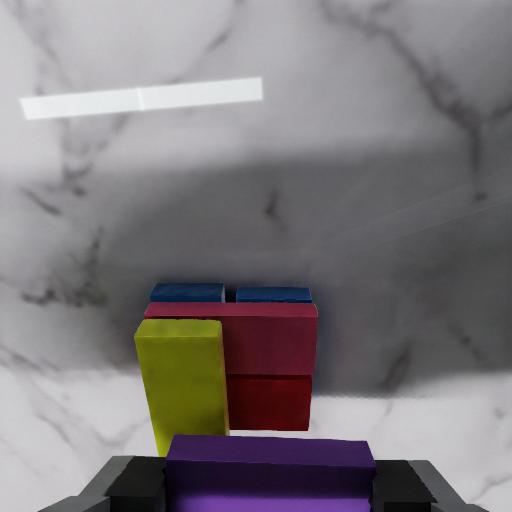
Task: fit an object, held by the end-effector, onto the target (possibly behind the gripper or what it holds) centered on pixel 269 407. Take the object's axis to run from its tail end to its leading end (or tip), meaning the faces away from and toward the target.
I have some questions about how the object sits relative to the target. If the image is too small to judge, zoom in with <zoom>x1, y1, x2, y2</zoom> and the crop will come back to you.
<zoom>80, 202, 390, 512</zoom>
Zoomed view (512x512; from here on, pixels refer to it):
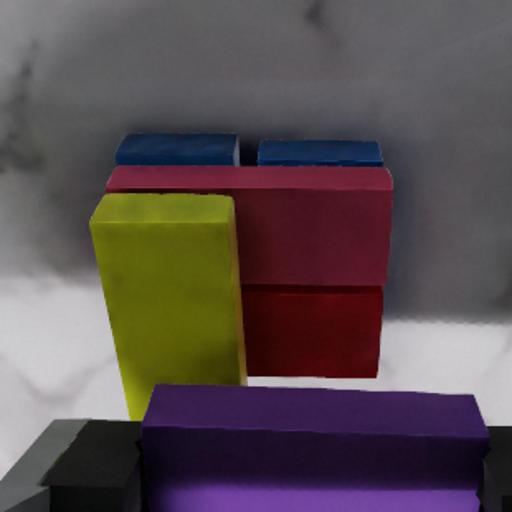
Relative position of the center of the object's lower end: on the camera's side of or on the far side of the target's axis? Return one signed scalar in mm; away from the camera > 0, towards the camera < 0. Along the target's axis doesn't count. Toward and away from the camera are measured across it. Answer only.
-0.3
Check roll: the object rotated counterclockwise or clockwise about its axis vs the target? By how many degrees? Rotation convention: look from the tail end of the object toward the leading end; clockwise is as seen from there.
1.3° clockwise
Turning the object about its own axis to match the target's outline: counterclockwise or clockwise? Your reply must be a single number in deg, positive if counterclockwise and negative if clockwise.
1.3
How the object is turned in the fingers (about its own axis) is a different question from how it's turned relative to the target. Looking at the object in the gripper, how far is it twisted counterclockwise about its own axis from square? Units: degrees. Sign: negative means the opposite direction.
-1.7
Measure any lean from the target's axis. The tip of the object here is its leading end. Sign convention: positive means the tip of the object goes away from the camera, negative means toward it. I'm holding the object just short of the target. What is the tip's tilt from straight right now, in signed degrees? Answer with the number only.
7.2
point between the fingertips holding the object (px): (311, 469)
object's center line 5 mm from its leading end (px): (311, 476)
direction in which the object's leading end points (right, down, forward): [0.03, -0.30, 0.95]
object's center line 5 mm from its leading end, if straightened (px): (311, 479)
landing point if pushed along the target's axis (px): (311, 337)
